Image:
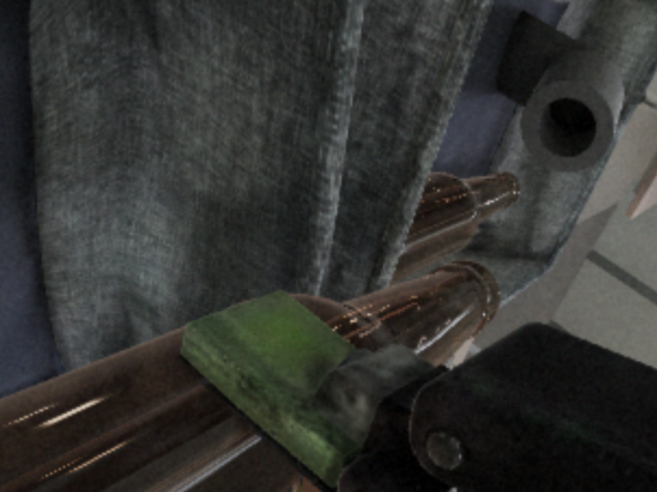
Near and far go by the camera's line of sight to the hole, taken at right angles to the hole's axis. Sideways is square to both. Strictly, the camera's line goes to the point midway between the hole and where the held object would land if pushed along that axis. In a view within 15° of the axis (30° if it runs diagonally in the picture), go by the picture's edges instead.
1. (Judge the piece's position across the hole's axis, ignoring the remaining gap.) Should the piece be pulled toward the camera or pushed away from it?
pulled
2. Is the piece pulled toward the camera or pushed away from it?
pushed
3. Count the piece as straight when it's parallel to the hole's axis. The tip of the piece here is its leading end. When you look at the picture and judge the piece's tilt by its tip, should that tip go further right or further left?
The tip should go further left.
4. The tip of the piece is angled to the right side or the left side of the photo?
It is angled to the right side.
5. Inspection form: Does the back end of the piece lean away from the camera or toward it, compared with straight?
The back end leans 12° toward the camera.
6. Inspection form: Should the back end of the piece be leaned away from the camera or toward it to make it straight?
The back end should be leaned 12° away from the camera.
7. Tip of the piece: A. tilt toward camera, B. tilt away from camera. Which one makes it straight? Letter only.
A
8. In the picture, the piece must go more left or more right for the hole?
More right
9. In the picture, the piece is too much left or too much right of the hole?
Too much left
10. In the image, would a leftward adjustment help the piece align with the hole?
No
